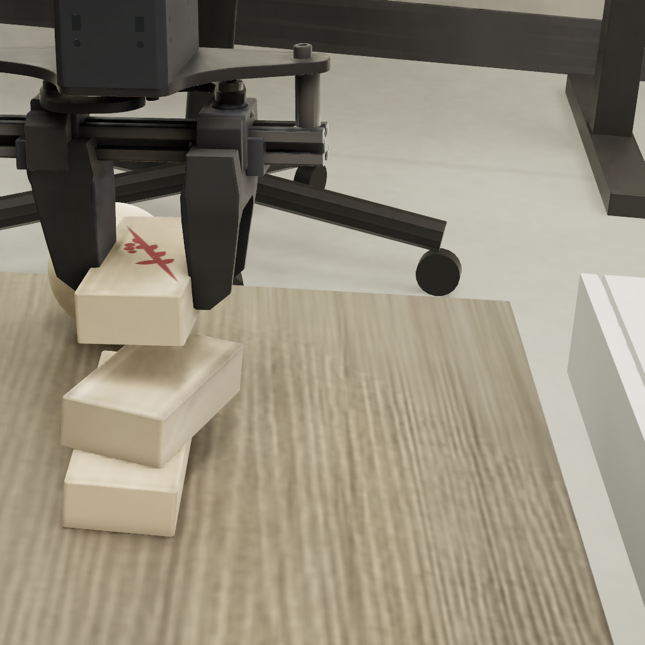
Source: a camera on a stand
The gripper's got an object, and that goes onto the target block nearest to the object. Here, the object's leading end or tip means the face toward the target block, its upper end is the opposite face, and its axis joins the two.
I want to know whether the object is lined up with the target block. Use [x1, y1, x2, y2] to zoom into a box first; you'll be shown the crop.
[0, 220, 300, 520]
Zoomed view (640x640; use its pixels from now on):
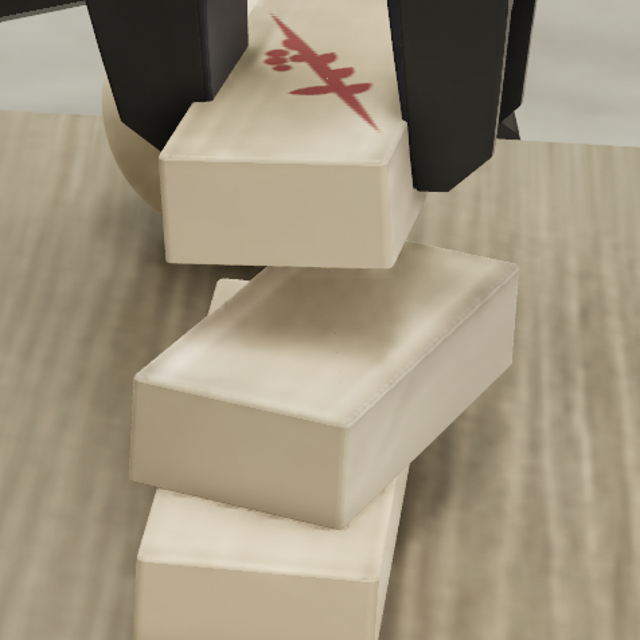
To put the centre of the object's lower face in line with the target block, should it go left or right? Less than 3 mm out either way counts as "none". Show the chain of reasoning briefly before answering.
Leading end at (327, 176), target block at (333, 316)
Gap along the axis ≈ 13.5 mm
Pushed straight on, it lands at (320, 272)
Its miss has a component of 15.7 px left
Scale that way ≈ 7.7 px/mm
Offset = 15.7 / 7.7 = 2.0 mm
=> none
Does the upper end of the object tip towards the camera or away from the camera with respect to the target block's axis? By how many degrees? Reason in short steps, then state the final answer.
Leading end at (327, 176)
10 mm back along its center line: (322, 105)
If it were straight, that would be at (331, 105)
The difference has a component of 0.2 px towards the camera
At about 2.68 px/mm, that's 0.2 / 2.68 = 0.1 mm
Its upper end leans asin(0.1 / 10) = 1° that way, so its leading end points away from the camera
=> towards, 1°
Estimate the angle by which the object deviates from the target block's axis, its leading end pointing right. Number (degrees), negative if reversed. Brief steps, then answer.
Leading end at (327, 176)
10 mm back along its center line: (322, 105)
If it were straight, that would be at (331, 105)
The difference has a component of 9.0 px left
At about 7.73 px/mm, that's 9.0 / 7.73 = 1.2 mm
Its upper end leans asin(1.2 / 10) = 7° that way, so its leading end points right
=> 7
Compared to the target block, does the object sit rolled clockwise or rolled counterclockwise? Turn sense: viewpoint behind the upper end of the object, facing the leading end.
counterclockwise
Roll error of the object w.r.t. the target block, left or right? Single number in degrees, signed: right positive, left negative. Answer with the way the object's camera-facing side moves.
11
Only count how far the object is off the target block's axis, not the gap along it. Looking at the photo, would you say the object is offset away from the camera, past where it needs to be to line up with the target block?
Yes
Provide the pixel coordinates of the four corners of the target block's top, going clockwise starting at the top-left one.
(127, 373), (318, 218), (524, 262), (349, 424)
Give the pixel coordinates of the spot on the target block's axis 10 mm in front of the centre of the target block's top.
(338, 244)
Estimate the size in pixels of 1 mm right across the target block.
7.8
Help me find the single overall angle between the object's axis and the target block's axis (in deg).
7°
